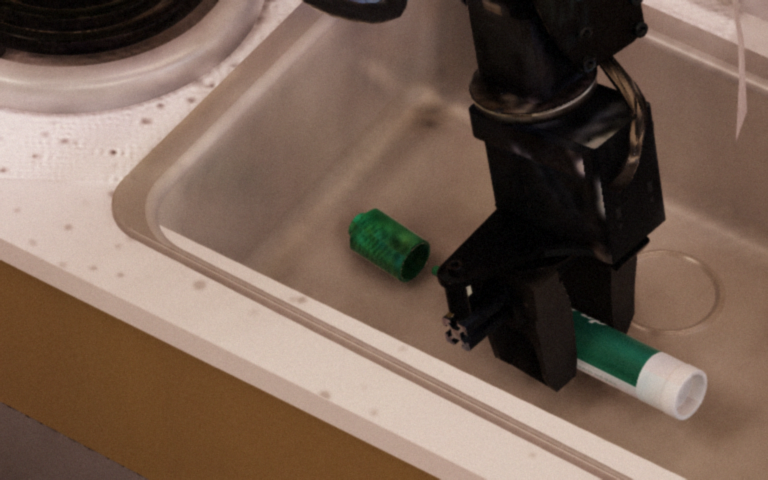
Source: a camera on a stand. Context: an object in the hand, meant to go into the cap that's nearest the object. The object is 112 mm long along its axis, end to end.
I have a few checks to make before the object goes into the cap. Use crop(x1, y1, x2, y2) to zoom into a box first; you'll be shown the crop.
crop(360, 220, 460, 320)
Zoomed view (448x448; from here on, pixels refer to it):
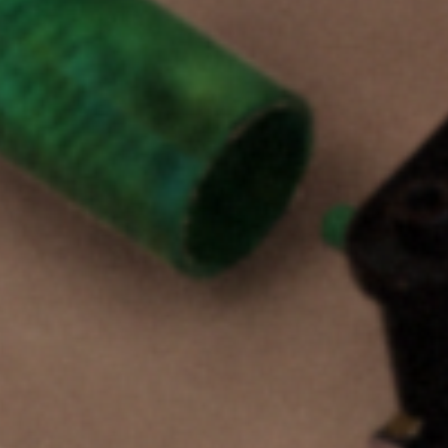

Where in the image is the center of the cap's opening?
(246, 188)

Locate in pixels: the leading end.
(331, 221)

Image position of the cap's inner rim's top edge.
(295, 112)

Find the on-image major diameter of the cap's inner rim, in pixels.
180

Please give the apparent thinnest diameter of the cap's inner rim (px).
80

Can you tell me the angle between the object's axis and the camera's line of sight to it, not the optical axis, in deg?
56

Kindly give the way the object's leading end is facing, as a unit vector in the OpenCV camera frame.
[-0.73, -0.36, 0.58]

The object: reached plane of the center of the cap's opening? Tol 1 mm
No

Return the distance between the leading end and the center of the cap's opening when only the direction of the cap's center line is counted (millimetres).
7.1

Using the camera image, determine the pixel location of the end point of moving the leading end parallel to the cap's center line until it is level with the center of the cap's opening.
(262, 176)

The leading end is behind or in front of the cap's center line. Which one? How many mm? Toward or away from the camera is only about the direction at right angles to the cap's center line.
1.3 mm behind

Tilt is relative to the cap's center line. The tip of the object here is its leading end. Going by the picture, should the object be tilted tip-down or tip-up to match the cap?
tip-up

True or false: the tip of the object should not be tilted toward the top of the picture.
False

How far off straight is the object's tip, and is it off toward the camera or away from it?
8°, away from the camera

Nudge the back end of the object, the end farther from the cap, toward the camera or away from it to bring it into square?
Away from it
